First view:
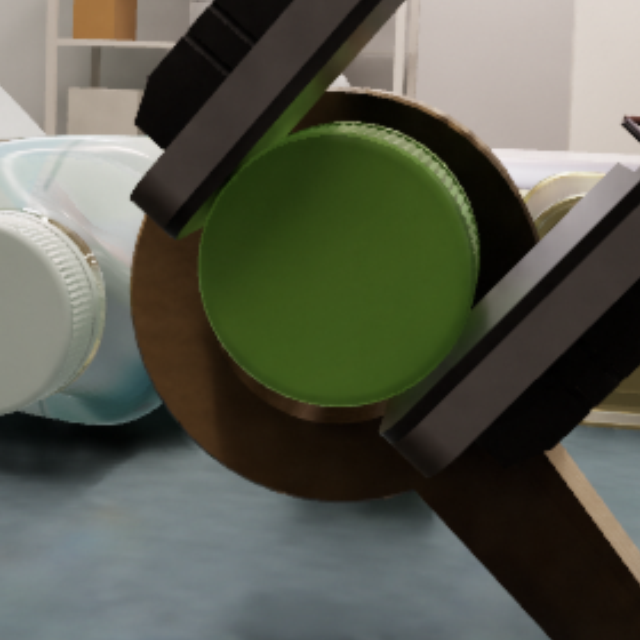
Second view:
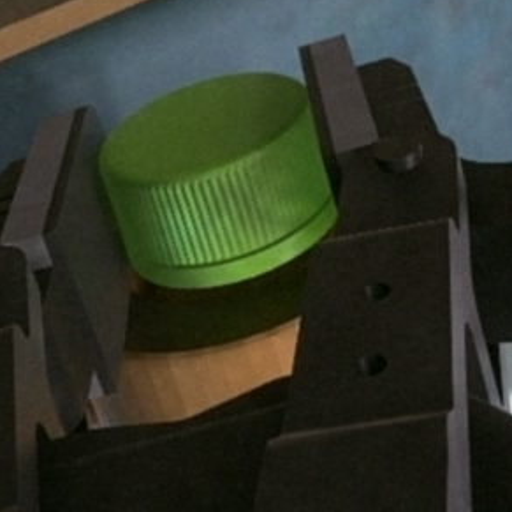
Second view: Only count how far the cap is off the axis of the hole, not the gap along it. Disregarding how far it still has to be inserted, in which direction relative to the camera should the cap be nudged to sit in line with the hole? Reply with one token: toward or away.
away

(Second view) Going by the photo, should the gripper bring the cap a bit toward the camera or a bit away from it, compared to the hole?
A bit away from the camera, 6.7 mm.

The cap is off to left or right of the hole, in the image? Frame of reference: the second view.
Right

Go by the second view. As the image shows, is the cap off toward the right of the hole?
Yes

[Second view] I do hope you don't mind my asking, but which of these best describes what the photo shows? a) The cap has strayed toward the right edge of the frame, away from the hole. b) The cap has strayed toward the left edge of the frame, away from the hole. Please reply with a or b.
a
